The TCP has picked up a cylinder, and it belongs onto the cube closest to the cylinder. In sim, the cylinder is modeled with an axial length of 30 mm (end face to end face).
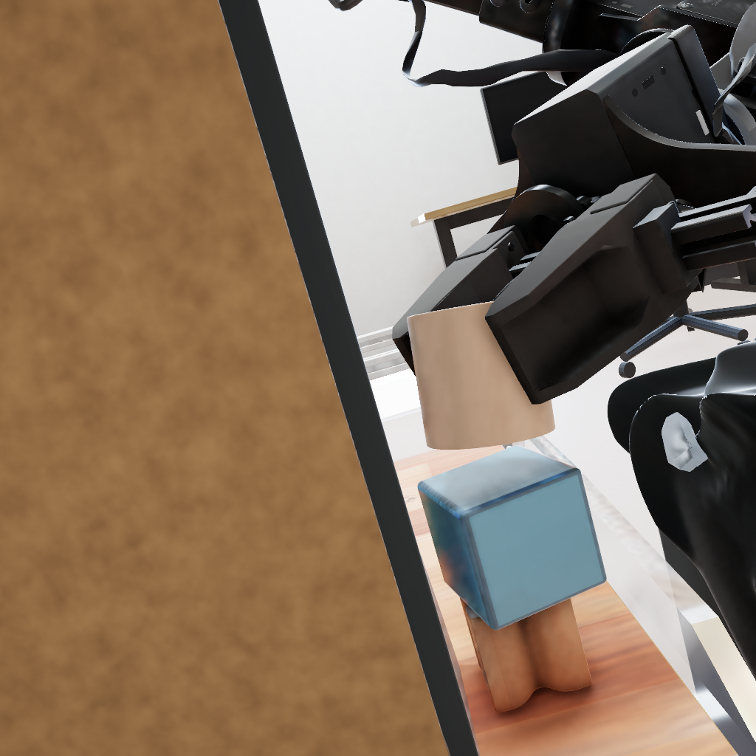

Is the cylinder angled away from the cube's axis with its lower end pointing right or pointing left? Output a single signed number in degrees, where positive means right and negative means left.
-6
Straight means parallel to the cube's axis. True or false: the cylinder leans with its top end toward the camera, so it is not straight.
False
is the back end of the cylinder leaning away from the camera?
yes
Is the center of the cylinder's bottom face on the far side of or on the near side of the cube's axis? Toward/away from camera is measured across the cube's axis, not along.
near side
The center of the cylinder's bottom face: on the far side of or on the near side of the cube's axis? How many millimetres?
near side, 3.8 mm
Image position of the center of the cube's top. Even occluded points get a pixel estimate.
(492, 474)
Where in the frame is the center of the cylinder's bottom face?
(490, 436)
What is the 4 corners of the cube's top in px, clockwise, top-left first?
(414, 482), (519, 442), (582, 466), (460, 514)
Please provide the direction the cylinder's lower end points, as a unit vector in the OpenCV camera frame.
[0.16, 0.99, 0.05]
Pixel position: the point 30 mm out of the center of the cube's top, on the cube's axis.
(460, 353)
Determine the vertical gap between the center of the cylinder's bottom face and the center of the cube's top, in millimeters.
10.3 mm
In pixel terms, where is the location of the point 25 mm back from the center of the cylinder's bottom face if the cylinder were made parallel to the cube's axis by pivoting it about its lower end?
(462, 331)
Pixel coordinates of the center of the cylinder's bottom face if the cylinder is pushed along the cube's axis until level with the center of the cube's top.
(501, 478)
